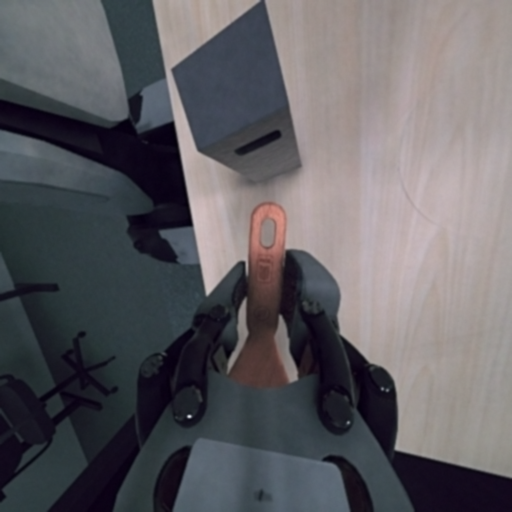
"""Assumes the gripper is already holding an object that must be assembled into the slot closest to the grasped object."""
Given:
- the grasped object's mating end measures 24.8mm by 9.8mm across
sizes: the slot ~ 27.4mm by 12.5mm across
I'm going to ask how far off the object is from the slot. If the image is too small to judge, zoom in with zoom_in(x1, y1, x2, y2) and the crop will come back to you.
zoom_in(190, 80, 420, 310)
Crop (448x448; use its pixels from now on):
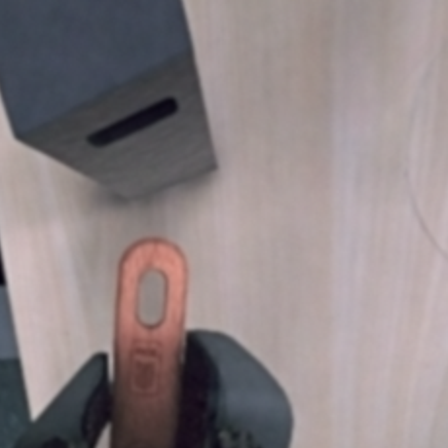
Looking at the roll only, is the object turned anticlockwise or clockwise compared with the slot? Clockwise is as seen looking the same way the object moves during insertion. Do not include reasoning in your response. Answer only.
clockwise
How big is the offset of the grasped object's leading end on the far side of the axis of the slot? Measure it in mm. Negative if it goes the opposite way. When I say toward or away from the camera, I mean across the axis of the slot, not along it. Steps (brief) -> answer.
Leading end at (155, 238), slot at (132, 124)
Gap along the axis ≈ 31.1 mm
Pushed straight in, it lands at (129, 146)
Its miss has a component of 19.4 px further from the camera
Scale that way ≈ 1.29 px/mm
Offset = 19.4 / 1.29 = 15.0 mm
So: 15.0
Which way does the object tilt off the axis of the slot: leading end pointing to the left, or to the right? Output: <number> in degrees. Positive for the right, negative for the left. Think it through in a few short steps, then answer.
Leading end at (155, 238)
50 mm back along its center line: (145, 377)
If it were straight, that would be at (192, 373)
The difference has a component of 45.5 px to the left
At about 2.7 px/mm, that's 45.5 / 2.7 = 16.9 mm
Its back end leans asin(16.9 / 50) = 20° that way, so its leading end points to the right
So: 20
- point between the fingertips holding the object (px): (145, 358)
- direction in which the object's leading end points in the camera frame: [0.06, -0.98, -0.17]
